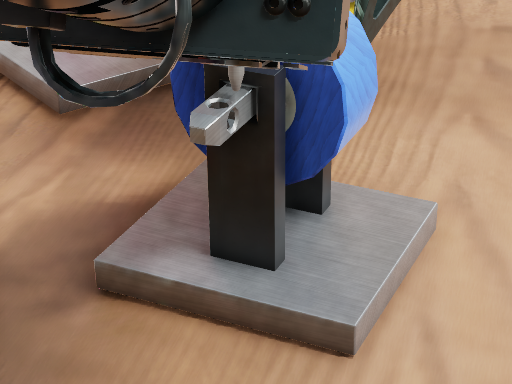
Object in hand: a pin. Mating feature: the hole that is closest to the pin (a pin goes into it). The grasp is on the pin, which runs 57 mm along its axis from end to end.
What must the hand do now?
Swing the pin's top 5 deg towards the camera, pivoting on its lower end. Shift the pin 6.2 mm left and 2.9 mm towards the camera. Then slide it straight in.
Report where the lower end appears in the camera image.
(236, 90)
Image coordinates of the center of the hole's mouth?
(218, 103)
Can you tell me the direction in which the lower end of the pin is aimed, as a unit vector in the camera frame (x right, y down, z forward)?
[-0.01, 0.92, 0.39]
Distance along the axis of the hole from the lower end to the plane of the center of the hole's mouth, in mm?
3.4 mm
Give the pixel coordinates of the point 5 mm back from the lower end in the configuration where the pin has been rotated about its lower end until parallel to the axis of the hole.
(235, 77)
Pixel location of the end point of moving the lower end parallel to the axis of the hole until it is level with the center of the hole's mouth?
(236, 99)
